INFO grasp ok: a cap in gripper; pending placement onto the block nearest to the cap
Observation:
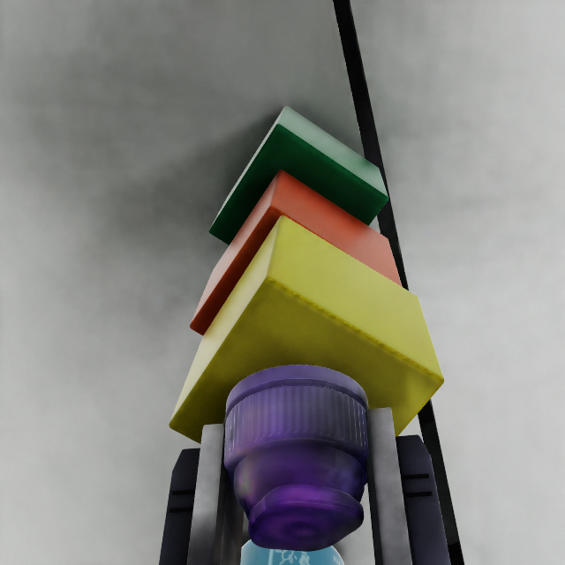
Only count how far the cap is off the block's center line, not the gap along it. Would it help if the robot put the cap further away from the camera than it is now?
Yes
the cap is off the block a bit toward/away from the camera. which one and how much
toward, 6.1 mm
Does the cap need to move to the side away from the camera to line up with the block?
Yes
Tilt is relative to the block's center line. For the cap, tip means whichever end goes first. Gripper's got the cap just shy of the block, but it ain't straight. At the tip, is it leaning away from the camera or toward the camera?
Toward
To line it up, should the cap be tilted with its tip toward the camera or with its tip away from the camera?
Tilt it 23° with its tip away from the camera.
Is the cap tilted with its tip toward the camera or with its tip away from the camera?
It's tilted 23° with its tip toward the camera.
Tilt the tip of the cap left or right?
Right
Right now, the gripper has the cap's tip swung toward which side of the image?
Left
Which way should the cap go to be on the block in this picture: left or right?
right
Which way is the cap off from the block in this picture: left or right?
left
